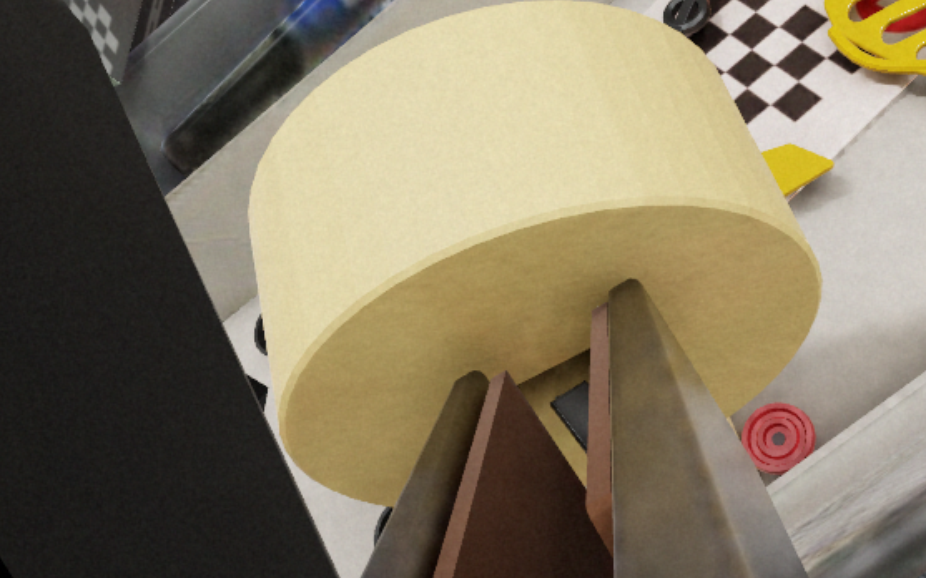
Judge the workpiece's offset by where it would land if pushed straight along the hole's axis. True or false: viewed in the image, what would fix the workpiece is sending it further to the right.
False
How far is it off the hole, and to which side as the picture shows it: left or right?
4 mm to the right
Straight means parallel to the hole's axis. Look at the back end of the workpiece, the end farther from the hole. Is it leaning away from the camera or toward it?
Away
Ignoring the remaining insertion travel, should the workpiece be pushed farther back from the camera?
Yes.
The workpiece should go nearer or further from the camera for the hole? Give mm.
Further, 4 mm.
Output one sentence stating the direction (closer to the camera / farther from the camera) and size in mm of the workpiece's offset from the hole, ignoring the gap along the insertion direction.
The workpiece is 4 mm closer to the camera.
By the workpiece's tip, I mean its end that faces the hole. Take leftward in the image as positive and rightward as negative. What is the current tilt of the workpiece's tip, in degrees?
6°
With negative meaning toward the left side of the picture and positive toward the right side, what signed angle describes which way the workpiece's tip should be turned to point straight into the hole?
+6°
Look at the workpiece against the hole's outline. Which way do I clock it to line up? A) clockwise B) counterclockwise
B
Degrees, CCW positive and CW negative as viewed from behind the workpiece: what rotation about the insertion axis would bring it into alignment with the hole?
25°
